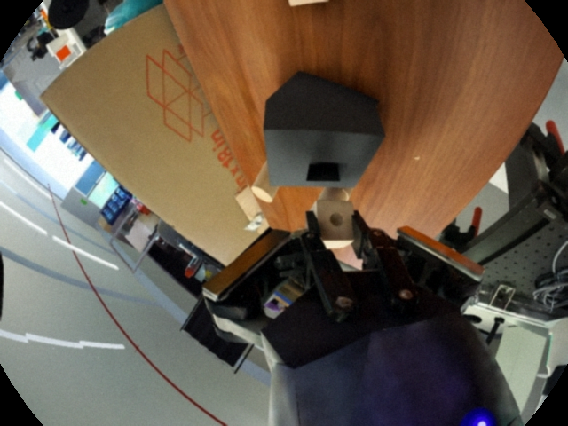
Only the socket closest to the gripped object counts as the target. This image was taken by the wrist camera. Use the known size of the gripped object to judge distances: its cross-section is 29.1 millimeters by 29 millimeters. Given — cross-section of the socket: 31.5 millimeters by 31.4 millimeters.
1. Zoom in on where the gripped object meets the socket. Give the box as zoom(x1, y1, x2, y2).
zoom(250, 150, 370, 270)
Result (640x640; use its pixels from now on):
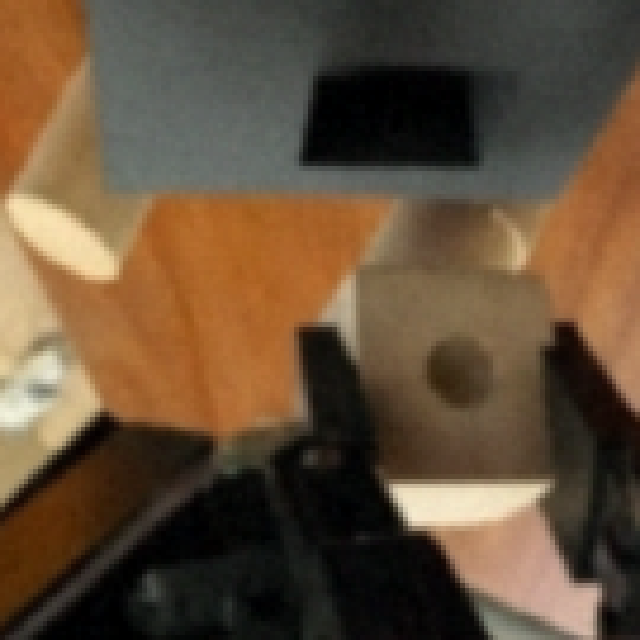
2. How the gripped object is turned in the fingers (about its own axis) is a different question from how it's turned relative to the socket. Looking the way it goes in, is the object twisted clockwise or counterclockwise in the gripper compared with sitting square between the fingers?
It's twisted clockwise in the gripper.
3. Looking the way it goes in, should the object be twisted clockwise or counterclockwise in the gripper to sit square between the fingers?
It should be twisted counterclockwise in the gripper.
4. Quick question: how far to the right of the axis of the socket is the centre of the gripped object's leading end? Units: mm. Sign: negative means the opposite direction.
0.3
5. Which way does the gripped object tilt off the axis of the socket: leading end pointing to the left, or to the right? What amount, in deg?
0°
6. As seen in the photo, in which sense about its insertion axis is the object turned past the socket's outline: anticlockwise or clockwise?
clockwise
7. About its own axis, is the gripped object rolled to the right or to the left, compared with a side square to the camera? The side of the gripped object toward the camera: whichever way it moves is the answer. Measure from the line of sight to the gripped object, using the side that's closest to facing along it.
right
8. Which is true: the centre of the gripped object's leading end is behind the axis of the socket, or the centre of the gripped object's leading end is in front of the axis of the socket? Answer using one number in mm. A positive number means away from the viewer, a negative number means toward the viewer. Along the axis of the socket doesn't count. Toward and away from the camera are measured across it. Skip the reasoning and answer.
0.5
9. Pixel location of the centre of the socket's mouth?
(404, 121)
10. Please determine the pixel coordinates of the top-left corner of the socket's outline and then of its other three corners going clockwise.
(317, 63), (524, 71), (478, 170), (297, 166)
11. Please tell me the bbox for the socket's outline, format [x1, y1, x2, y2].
[297, 63, 524, 170]
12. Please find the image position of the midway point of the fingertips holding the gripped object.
(431, 384)
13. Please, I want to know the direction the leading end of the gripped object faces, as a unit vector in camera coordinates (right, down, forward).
[0.00, -0.94, 0.35]
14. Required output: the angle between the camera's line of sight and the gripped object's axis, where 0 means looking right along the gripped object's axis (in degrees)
69°
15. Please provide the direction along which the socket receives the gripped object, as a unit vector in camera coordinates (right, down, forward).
[0.01, -0.94, 0.35]
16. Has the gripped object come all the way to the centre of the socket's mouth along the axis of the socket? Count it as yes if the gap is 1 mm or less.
no
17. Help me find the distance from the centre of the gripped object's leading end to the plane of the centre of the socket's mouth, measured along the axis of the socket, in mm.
31.4 mm
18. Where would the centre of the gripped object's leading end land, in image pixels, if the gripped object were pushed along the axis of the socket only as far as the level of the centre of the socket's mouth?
(406, 122)
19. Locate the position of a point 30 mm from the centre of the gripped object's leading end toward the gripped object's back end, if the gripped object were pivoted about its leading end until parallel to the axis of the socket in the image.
(433, 504)
